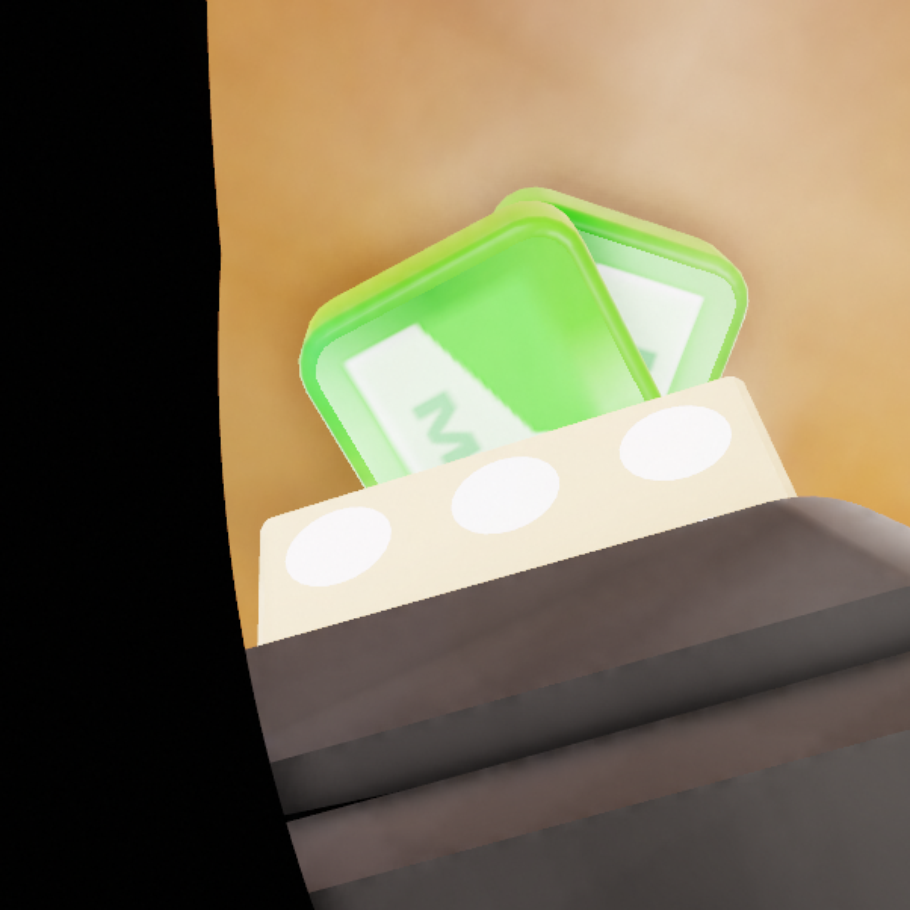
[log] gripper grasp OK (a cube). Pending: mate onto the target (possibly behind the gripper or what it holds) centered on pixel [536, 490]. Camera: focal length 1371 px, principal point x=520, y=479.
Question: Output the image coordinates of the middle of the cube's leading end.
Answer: x=558, y=612

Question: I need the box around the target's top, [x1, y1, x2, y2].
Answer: [282, 204, 767, 738]

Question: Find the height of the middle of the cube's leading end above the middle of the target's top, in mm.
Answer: 70.8

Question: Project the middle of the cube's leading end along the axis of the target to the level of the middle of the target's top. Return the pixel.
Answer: x=517, y=427

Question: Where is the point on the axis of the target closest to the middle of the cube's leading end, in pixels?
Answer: x=584, y=695

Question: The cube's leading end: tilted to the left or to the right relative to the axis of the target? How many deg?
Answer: 0.1 degrees left

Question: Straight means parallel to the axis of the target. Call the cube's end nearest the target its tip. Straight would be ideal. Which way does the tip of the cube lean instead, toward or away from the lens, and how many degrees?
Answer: Toward the lens, 17.9°

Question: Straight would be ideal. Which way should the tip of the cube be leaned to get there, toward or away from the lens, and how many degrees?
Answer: Away from the lens, 17.9°

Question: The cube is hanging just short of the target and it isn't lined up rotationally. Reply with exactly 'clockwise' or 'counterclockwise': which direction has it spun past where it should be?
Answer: clockwise

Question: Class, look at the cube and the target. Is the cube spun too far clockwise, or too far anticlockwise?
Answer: clockwise

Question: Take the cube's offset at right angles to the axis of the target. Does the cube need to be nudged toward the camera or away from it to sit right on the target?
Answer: Away from it

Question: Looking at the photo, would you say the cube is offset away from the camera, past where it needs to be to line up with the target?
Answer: No

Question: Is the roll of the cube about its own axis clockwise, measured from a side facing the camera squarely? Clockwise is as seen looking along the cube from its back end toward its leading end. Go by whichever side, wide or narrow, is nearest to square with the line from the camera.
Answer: No
